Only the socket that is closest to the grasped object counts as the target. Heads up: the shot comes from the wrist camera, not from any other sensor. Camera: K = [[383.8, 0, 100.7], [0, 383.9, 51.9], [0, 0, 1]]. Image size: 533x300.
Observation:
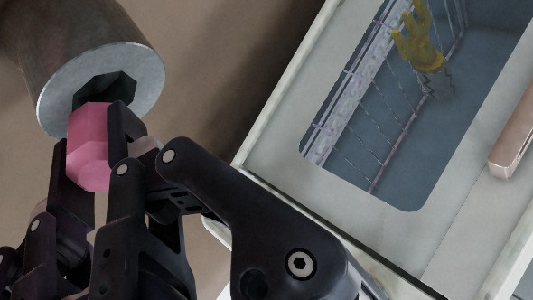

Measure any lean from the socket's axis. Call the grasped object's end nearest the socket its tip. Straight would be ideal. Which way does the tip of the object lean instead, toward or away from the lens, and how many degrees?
Away from the lens, 16°
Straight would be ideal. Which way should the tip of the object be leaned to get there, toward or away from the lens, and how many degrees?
Toward the lens, 16°
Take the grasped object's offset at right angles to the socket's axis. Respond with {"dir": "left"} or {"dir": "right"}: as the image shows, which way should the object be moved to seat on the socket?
{"dir": "right"}
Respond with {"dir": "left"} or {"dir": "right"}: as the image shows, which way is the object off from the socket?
{"dir": "left"}
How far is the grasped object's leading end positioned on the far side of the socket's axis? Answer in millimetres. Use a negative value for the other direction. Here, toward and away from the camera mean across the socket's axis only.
7
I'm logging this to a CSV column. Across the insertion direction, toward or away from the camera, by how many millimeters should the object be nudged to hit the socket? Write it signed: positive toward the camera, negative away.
7
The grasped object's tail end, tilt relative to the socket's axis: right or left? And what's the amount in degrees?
left, 14°
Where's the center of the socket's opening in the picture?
(104, 98)
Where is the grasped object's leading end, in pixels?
(97, 125)
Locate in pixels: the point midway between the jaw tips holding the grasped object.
(100, 135)
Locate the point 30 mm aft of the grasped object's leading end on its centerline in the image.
(100, 176)
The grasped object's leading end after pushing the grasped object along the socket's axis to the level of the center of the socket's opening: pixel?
(92, 114)
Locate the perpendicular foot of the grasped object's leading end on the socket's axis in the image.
(110, 109)
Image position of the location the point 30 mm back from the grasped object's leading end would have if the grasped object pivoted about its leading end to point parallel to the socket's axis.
(123, 180)
